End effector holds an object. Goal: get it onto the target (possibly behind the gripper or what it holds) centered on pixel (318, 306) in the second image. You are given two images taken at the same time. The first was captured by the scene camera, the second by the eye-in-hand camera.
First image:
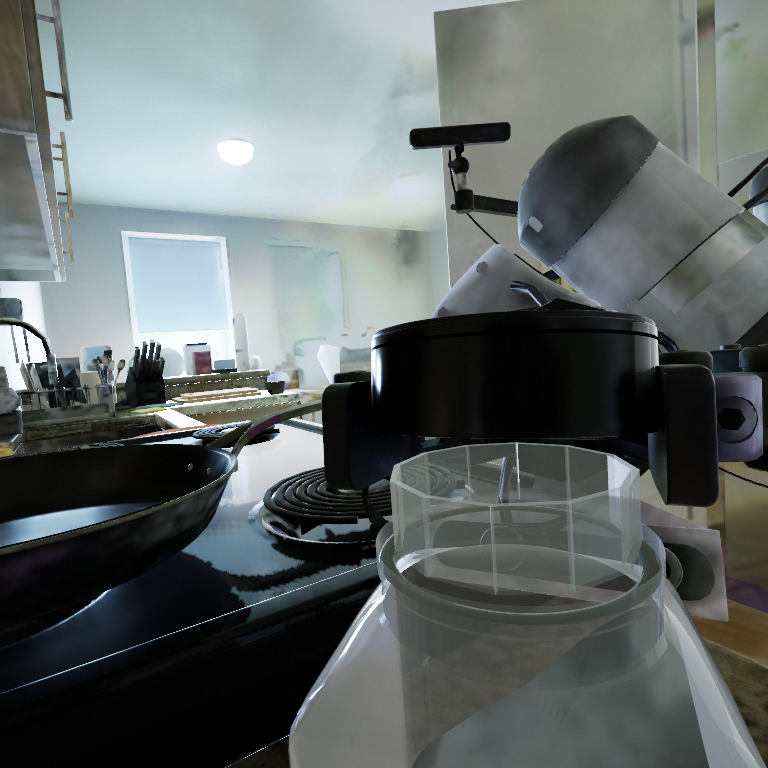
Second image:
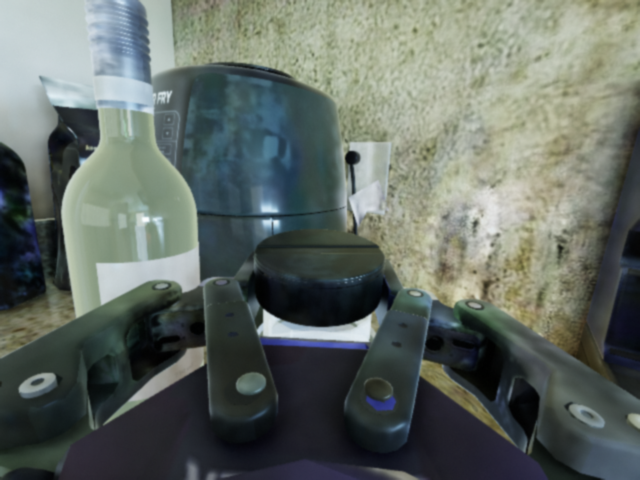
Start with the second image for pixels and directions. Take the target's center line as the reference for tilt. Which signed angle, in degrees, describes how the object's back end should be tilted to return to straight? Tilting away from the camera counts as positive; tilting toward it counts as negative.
+7°
